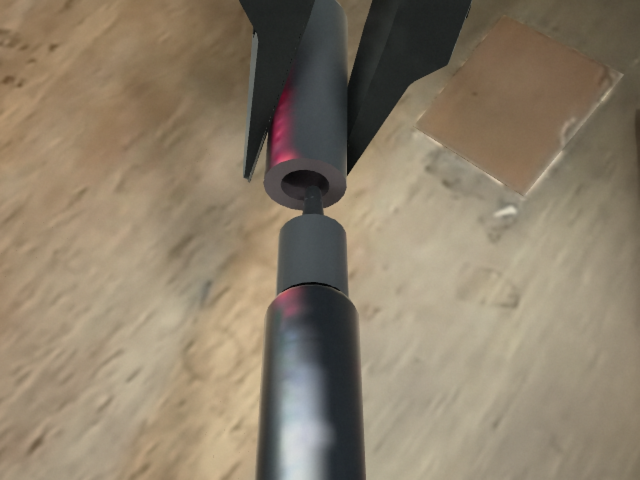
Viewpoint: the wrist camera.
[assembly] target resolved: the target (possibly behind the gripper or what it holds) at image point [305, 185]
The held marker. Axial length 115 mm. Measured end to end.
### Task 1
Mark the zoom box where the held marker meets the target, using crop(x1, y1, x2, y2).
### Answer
crop(210, 100, 460, 350)
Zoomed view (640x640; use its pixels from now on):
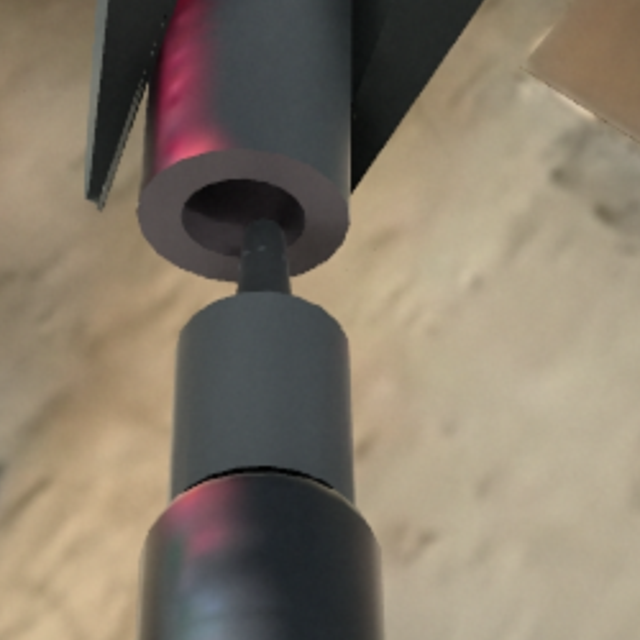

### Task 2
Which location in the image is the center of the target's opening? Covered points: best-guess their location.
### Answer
[243, 219]

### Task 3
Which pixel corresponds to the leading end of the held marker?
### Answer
[263, 231]

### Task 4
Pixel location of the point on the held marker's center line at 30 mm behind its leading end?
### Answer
[261, 562]

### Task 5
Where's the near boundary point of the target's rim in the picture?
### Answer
[245, 178]

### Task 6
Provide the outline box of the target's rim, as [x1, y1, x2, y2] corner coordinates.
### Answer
[181, 178, 305, 257]

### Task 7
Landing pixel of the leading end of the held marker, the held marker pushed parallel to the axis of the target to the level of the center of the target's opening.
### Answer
[264, 217]

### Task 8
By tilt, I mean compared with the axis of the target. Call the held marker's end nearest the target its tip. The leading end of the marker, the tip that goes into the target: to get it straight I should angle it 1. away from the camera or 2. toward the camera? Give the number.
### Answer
2

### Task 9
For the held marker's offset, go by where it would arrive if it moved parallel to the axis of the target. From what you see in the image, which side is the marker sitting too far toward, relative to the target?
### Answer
The right

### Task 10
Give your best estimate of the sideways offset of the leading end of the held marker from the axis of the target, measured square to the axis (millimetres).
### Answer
1.5 mm
